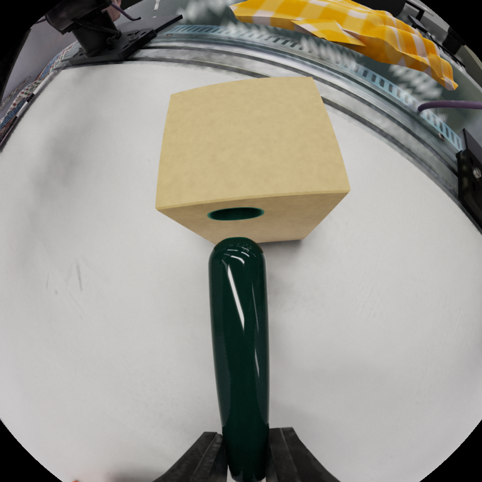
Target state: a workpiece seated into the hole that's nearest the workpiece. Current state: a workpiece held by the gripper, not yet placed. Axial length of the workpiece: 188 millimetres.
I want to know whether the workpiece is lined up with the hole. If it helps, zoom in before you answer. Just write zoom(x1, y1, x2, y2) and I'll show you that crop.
zoom(100, 160, 370, 430)
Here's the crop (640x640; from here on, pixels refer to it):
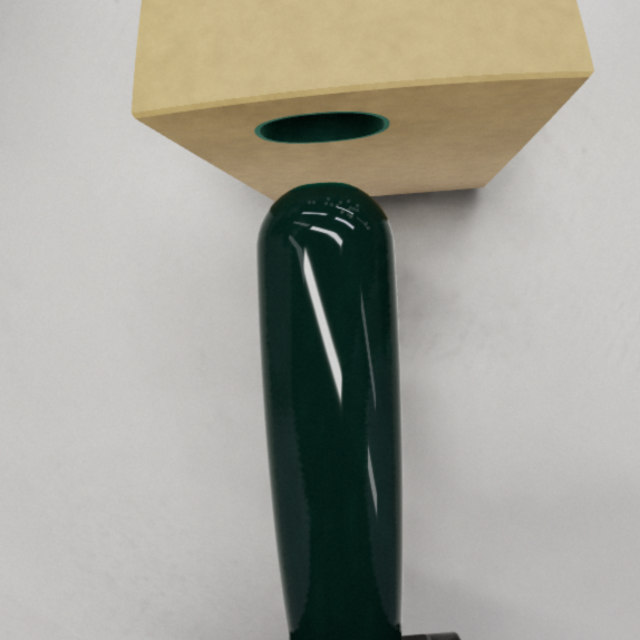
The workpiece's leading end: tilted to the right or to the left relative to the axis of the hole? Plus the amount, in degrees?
1° right
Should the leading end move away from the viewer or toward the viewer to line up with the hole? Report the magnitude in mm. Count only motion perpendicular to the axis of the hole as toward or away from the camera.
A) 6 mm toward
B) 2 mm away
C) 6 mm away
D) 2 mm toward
C
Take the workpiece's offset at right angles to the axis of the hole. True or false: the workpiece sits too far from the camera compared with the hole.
False
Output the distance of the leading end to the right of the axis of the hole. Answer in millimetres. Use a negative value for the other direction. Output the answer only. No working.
0
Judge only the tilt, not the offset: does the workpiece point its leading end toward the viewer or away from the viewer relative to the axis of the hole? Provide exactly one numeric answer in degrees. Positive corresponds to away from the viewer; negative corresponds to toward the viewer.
6
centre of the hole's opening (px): (322, 128)
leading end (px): (322, 185)
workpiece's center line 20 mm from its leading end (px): (330, 376)
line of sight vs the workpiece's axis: 74°
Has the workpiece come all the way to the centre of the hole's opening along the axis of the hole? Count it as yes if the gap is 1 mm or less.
no
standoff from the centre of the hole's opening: 8 mm
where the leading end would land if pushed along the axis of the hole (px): (318, 113)
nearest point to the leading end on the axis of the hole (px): (325, 194)
